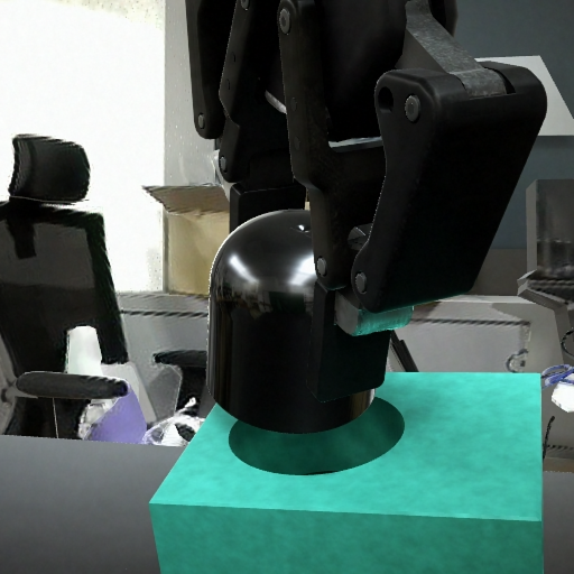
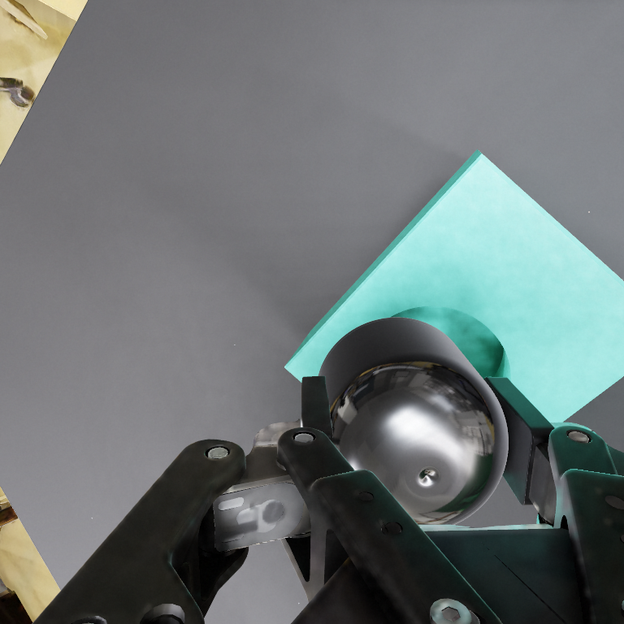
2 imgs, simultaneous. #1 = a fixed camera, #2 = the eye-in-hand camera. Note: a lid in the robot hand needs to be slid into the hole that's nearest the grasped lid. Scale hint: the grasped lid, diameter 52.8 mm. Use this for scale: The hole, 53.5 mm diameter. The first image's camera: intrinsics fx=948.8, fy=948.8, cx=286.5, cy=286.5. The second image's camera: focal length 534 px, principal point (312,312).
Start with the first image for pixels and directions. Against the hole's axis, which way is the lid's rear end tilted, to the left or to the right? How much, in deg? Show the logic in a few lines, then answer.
Leading end at (291,377)
50 mm back along its center line: (302,237)
If it were straight, that would be at (273,223)
The difference has a component of 27.3 px to the right
At about 3.48 px/mm, that's 27.3 / 3.48 = 7.8 mm
Its rear end leans asin(7.8 / 50) = 9° that way, so its leading end points to the left
Answer: Right, 9 degrees
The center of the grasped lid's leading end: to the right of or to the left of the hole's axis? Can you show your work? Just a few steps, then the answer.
Leading end at (291,377), hole at (315,428)
Gap along the axis ≈ 12.6 mm
Pushed straight in, it lands at (295,414)
Its miss has a component of 18.8 px to the left
Scale that way ≈ 3.24 px/mm
Offset = 18.8 / 3.24 = 5.8 mm
Answer: Left
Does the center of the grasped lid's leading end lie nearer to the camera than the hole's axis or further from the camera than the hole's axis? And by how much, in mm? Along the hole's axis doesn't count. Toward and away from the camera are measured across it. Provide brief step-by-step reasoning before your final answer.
The first image: leading end at (291,377), hole at (315,428)
The second image: leading end at (392,390), hole at (432,376)
Let g be the gap along the axis, d the offset away from the first image's camera, and s the offset to the right in the first image
s ≈ -5.8 mm
In the first image it looks 16.4 mm out along the axis: 0.88 g + 0.47 d + 0.01 s = 16.4
In the second image it looks -12.7 mm across the axis (right is positive): -0.93 d + 0.38 s = -12.7
Solving: g = 12.7 mm, d = 11.3 mm
Answer: Further, 11.3 mm
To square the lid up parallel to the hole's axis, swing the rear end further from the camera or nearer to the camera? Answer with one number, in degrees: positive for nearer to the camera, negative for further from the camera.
-13
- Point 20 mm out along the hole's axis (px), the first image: (309,368)
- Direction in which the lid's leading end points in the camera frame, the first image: [-0.06, 0.85, 0.53]
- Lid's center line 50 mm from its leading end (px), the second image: (425,471)
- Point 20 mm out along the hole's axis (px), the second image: (429,402)
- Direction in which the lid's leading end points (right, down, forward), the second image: [-0.02, -0.27, 0.96]
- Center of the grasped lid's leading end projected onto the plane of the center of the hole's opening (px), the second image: (396,375)
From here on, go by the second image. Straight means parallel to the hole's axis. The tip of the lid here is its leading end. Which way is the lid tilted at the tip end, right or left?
Left
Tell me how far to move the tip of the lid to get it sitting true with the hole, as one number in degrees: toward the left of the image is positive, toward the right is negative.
-15°
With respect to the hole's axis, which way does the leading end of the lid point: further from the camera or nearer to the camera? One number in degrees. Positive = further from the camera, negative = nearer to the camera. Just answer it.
5
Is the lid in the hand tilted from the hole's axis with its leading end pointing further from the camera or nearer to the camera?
Further
